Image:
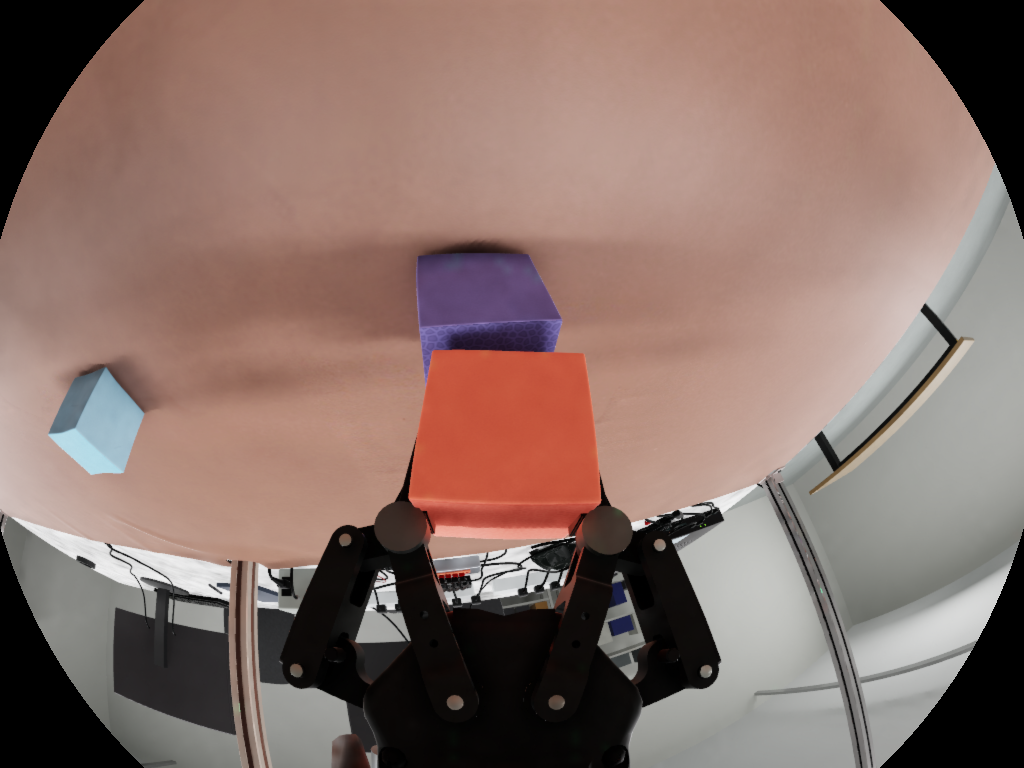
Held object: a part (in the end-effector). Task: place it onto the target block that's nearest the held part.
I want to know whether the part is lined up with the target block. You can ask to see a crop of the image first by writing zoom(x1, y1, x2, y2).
zoom(360, 320, 660, 620)
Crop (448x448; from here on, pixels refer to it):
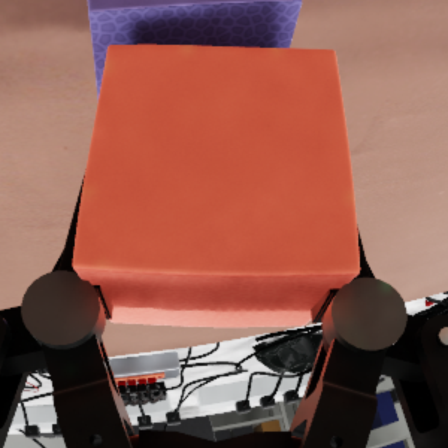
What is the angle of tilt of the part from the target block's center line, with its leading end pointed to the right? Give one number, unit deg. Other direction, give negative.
12
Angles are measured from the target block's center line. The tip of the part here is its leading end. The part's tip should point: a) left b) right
a
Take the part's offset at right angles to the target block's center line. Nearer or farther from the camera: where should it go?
nearer
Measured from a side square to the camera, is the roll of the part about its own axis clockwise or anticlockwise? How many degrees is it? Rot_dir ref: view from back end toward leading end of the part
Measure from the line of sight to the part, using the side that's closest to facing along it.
clockwise, 2 deg
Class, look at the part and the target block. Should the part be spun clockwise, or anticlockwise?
clockwise
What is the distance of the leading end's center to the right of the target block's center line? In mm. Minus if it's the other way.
4.8
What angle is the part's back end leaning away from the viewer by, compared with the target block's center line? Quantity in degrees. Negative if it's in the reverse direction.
5
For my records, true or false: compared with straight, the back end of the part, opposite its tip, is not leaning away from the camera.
False
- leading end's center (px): (215, 108)
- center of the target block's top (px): (193, 80)
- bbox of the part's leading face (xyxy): [105, 39, 336, 157]
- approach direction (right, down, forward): [-0.20, -0.74, 0.64]
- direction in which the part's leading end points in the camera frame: [0.00, -0.82, 0.57]
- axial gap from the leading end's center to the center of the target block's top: 9.7 mm
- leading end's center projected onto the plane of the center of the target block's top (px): (210, 84)
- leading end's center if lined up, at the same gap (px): (198, 104)
